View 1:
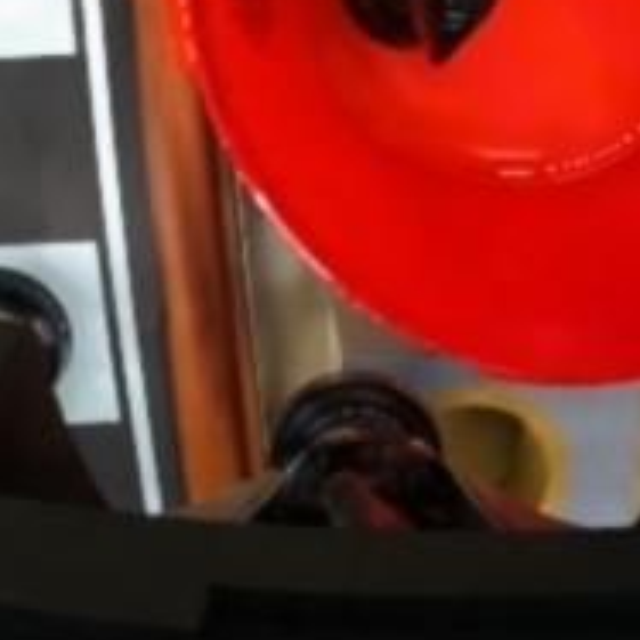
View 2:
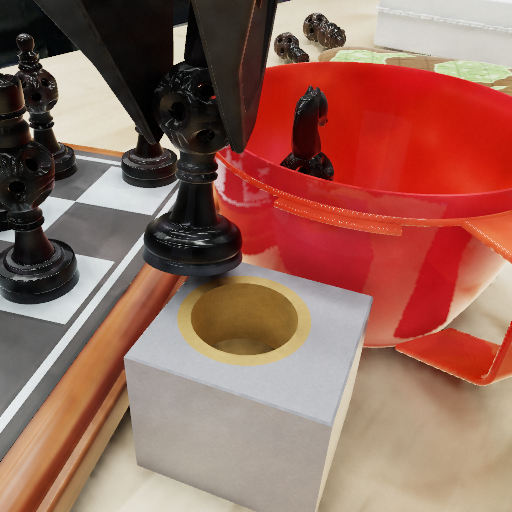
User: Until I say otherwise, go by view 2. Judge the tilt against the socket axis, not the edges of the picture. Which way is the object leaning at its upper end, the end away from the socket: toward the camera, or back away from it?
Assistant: Back away from it
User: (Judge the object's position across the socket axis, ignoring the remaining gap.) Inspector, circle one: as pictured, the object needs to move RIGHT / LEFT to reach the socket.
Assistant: Right
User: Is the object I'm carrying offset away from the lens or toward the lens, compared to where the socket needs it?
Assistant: It's offset away from the lens.
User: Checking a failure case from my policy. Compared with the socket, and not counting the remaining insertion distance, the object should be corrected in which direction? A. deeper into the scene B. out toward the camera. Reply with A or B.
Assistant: B
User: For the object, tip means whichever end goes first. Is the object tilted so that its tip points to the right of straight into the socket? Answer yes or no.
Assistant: no
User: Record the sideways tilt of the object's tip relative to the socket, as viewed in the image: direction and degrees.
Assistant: Left, 2°
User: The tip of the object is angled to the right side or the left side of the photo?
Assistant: It is angled to the left side.
